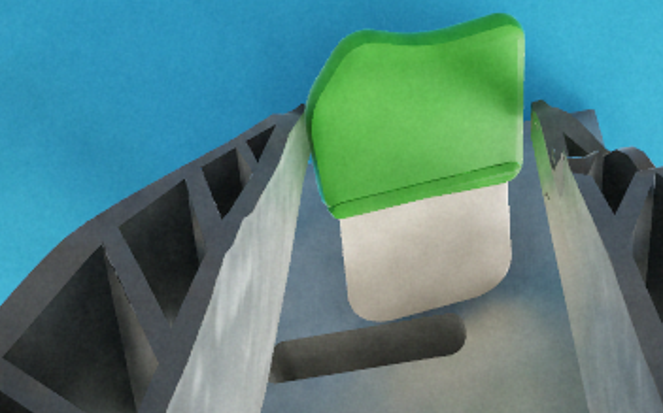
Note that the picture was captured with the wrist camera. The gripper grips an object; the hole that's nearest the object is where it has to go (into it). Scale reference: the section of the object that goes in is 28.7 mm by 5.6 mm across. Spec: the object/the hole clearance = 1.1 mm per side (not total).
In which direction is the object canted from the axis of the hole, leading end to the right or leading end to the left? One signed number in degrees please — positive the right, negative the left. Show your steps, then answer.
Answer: Leading end at (433, 308)
30 mm back along its center line: (420, 145)
If it were straight, that would be at (382, 150)
The difference has a component of 36.6 px to the right
At about 7.46 px/mm, that's 36.6 / 7.46 = 4.9 mm
Its tail end leans asin(4.9 / 30) = 9° that way, so its leading end points to the left
=> -9
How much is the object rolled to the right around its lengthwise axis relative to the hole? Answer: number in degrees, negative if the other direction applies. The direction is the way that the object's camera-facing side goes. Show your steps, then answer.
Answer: Across its leading end, its midline runs from (367, 326) to (497, 290)
Matched to the hole, that would run from (366, 311) to (501, 305)
So it's rolled about 17° to the right
=> 17
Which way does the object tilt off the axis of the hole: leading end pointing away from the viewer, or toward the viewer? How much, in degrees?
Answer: 3° away
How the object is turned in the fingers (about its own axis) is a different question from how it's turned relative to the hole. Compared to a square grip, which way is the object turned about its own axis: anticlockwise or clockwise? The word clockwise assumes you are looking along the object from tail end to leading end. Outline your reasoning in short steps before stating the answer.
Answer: Across its leading end, its midline runs from (367, 326) to (497, 290)
Square in the fingers, that would run from (366, 311) to (501, 304)
So it's rolled about 16° anticlockwise
=> anticlockwise
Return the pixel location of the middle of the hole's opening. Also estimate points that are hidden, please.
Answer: (364, 347)
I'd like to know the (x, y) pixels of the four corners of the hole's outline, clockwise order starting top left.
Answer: (268, 343), (465, 310), (467, 352), (260, 386)
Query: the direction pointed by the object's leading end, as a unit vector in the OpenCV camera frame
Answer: [0.07, 0.88, 0.47]
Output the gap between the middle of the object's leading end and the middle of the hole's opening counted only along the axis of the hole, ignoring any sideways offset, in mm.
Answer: 2.3
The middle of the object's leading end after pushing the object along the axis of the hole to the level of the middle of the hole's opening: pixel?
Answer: (437, 319)
